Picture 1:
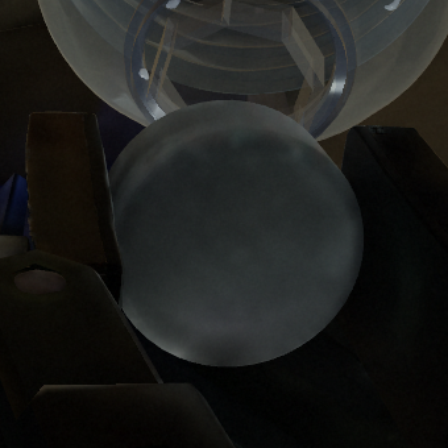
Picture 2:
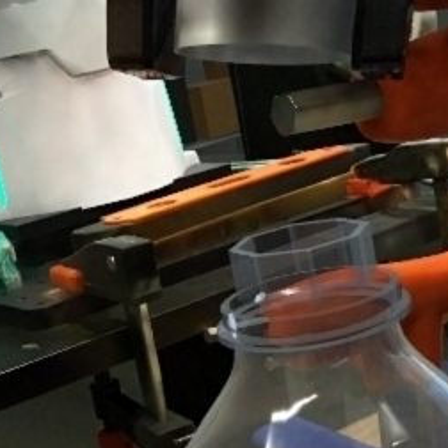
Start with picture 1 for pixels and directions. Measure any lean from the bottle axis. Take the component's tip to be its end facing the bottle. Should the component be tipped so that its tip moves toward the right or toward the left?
Its tip should move toward the right.
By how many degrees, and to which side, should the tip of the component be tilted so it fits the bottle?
12° to the right
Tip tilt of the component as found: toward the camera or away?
As found, the tip is tilted 10° away from the camera.
